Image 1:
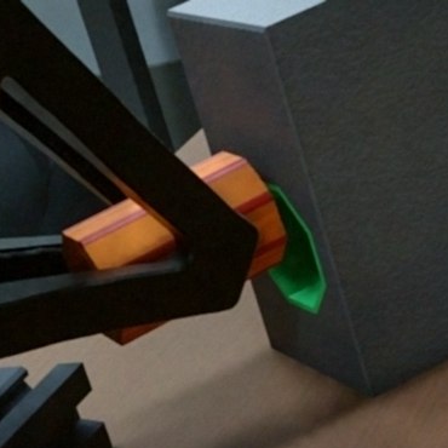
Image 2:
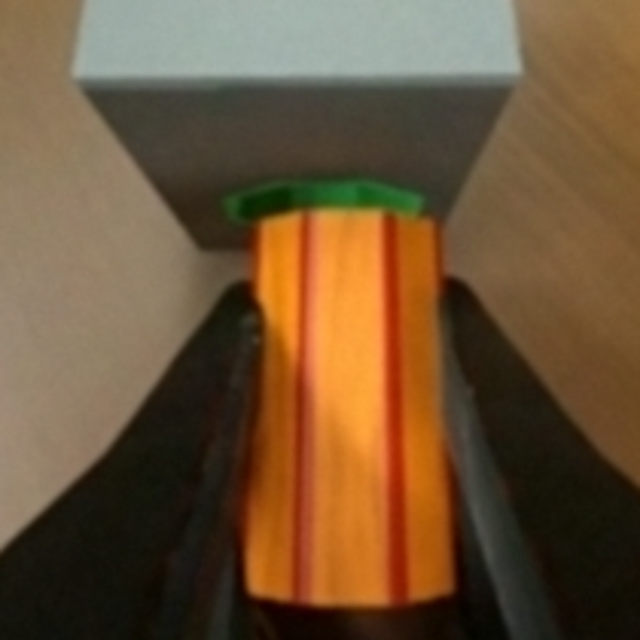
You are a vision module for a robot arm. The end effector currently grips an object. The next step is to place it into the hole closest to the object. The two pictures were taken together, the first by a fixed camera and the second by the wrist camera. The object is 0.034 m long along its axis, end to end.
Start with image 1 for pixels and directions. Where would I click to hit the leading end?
[253, 206]

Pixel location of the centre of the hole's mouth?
[283, 245]

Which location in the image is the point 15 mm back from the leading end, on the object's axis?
[182, 242]

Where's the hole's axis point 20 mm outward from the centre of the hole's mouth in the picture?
[191, 290]

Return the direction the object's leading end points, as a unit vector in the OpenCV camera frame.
[0.86, -0.45, 0.25]

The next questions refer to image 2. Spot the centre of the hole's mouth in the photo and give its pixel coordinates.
[322, 209]

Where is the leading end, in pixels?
[347, 227]

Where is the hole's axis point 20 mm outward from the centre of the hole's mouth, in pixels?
[323, 376]

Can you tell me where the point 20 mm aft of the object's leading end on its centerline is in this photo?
[348, 420]

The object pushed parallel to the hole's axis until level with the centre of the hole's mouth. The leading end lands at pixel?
[346, 187]

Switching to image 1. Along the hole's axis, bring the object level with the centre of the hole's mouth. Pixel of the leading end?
[275, 196]

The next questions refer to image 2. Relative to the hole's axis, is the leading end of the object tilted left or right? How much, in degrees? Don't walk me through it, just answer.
0.7° right

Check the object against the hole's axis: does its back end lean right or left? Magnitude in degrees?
0.7° left

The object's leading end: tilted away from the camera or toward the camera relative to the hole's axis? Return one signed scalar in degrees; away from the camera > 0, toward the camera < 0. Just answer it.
-2.3

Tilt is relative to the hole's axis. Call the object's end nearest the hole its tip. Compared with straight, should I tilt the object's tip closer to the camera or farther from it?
Farther from the camera.

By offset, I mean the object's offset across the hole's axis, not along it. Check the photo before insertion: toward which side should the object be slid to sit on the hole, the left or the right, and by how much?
The left, 3 mm

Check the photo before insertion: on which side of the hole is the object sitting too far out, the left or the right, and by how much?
The right, 3 mm

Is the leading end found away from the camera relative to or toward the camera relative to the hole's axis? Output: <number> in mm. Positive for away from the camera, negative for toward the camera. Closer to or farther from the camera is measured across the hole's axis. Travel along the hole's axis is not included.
-11

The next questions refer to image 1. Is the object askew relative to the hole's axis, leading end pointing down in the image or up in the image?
Up

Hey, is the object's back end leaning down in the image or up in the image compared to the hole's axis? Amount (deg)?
1.9° down
